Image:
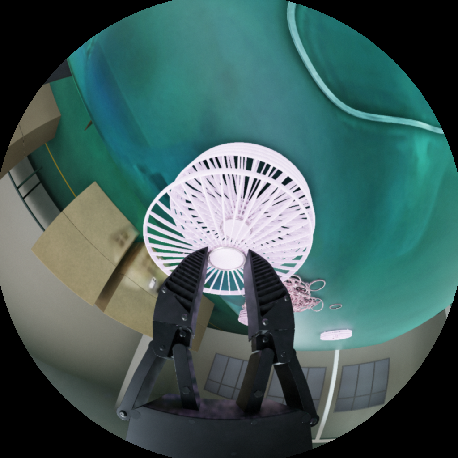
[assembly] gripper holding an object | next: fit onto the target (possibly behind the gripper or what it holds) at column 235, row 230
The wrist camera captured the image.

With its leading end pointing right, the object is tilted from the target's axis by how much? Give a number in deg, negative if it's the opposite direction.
-12
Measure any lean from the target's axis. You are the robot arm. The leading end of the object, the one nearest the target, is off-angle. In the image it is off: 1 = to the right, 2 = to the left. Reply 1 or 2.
2
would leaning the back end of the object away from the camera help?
yes
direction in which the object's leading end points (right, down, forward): [0.03, -0.65, 0.76]
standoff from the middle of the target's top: 20.8 mm
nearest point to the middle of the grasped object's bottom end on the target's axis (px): (229, 248)
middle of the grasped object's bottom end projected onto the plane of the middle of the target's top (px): (233, 231)
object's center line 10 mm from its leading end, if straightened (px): (223, 258)
